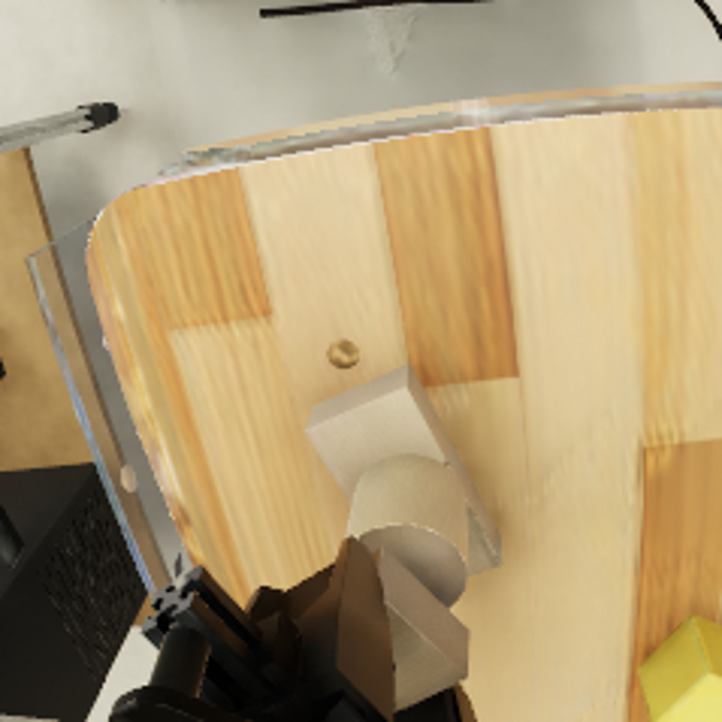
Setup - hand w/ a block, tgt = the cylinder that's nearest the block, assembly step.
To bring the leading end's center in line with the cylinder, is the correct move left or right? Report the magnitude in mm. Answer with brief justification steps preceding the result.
Leading end at (375, 619), cylinder at (403, 576)
Gap along the axis ≈ 11.0 mm
Pushed straight on, it lands at (379, 587)
Its miss has a component of 22.7 px left
Scale that way ≈ 4.37 px/mm
Offset = 22.7 / 4.37 = 5.2 mm
Final answer: right, 5.2 mm
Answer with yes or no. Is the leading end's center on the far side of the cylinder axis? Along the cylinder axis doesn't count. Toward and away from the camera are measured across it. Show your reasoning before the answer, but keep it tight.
Leading end at (375, 619), cylinder at (403, 576)
Gap along the axis ≈ 11.0 mm
Pushed straight on, it lands at (379, 587)
Its miss has a component of 13.8 px away from the camera
Scale that way ≈ 3.29 px/mm
Offset = 13.8 / 3.29 = 4.2 mm
Final answer: yes
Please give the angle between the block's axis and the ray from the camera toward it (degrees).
44°
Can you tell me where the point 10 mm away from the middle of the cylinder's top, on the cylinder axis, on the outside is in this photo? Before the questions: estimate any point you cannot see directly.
(400, 605)
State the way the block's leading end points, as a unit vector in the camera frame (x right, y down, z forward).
[0.11, -0.47, 0.88]
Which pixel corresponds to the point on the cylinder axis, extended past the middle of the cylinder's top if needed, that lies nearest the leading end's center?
(400, 608)
